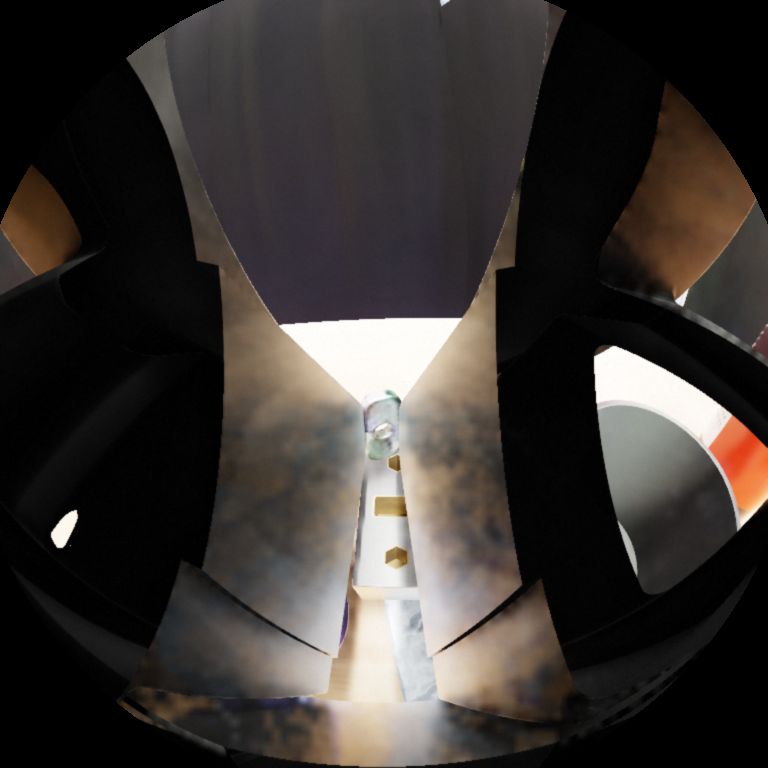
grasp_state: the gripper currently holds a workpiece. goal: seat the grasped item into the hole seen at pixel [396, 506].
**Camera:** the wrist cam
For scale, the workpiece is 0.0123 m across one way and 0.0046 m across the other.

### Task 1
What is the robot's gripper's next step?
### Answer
Swing the workpiece's back end 8.4° closer to the camera, pivoting on its lower end. Twist it 23.8° clockwise, as seen from its back end. Move the workpiece 4.3 mm right and 15.2 mm closer to the camera. Then guide it straight in.
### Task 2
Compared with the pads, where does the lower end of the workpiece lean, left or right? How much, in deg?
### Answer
0.2° right
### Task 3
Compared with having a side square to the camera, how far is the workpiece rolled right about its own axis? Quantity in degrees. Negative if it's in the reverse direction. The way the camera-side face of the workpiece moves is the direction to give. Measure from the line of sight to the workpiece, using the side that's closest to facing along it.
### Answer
20.1
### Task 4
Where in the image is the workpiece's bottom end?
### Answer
(382, 454)
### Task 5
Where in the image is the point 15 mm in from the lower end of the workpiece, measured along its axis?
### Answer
(381, 421)
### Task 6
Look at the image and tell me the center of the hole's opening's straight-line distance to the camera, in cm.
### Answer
10.4 cm
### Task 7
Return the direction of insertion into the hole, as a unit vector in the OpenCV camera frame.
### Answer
[0.04, 0.78, 0.63]
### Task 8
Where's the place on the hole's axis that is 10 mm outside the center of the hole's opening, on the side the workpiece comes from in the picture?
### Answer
(396, 492)
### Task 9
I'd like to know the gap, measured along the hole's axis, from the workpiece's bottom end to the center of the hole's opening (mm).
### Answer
11.0
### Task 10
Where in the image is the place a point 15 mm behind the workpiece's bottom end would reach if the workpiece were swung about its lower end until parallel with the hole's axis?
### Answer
(380, 426)
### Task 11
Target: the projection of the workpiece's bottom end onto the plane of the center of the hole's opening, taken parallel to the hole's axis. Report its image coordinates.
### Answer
(383, 471)
